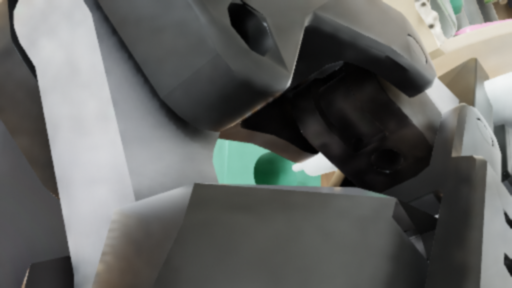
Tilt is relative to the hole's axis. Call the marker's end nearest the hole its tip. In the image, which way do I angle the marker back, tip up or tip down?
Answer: Tip down
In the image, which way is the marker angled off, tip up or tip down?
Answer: Tip up
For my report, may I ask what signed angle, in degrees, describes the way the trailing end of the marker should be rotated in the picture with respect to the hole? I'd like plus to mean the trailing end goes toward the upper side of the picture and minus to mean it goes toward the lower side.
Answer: +4°
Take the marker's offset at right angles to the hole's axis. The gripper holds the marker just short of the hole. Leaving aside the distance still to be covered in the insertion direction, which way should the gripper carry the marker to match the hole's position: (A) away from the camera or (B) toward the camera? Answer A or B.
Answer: B
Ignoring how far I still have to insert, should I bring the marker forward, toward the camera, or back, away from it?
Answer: I should bring it forward.
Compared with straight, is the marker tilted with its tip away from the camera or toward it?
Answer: It's tilted with its tip away from the camera.
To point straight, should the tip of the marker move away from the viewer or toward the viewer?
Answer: toward
